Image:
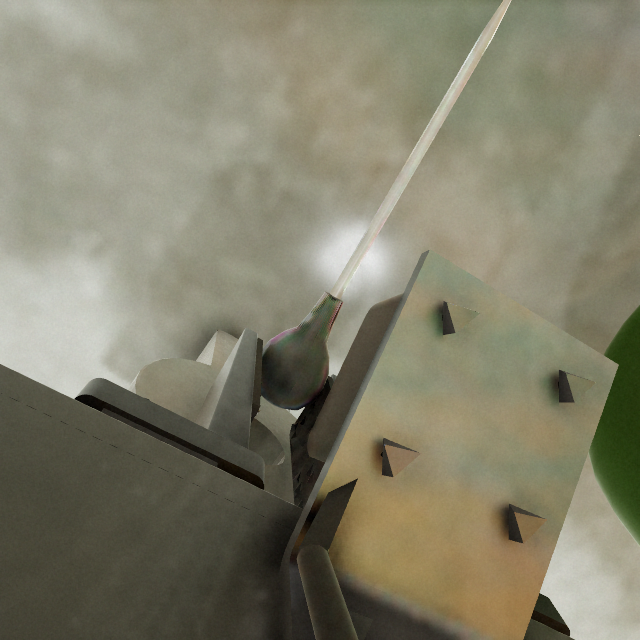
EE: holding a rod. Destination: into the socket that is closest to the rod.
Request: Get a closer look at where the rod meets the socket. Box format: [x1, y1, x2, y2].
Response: [110, 110, 460, 460]
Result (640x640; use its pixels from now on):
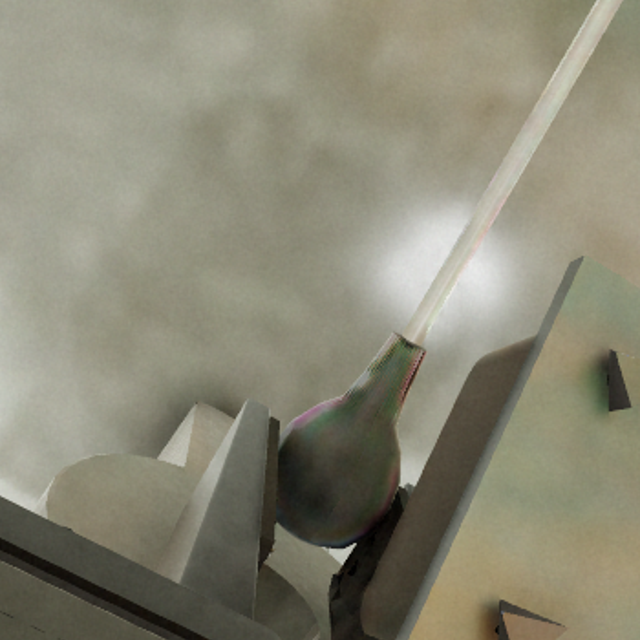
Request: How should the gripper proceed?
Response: Tilt the rod's rear end 6° right and 2° towards the camera, pivoting on its leading end. Shift the rod 1.8 mm away from the camera. Then guide it straight in.
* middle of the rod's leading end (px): [298, 533]
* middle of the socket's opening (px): [255, 594]
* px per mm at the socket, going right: 6.1
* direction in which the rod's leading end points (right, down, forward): [-0.50, 0.85, 0.15]
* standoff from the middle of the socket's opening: 13.5 mm
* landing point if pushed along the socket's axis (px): [251, 596]
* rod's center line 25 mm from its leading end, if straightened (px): [390, 409]
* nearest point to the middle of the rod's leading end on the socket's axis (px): [302, 531]
